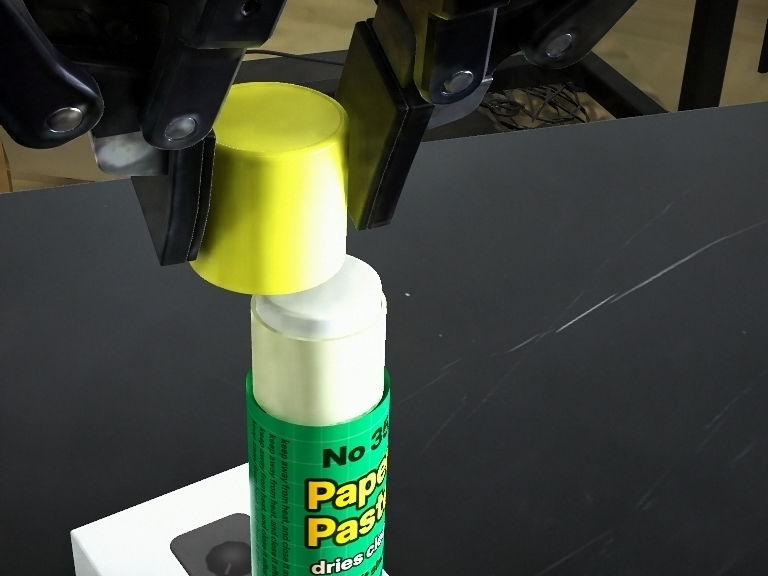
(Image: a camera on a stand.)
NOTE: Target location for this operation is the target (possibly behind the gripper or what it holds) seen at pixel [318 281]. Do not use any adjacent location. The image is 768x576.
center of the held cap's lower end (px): (266, 251)
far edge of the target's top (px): (317, 248)
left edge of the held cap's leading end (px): (187, 250)
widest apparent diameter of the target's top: 126 px
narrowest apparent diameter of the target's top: 68 px
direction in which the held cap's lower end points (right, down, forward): [-0.05, 0.83, 0.56]
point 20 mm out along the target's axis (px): (319, 192)
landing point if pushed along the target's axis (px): (267, 286)
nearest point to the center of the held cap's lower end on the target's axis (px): (318, 246)
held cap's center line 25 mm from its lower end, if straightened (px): (264, 134)

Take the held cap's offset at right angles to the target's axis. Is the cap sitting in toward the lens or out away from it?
in

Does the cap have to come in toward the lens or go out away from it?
out

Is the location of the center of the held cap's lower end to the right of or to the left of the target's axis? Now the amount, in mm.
left, 10.1 mm

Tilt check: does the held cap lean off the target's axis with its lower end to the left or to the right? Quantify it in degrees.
left, 1°

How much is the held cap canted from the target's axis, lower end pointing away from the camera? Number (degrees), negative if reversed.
1
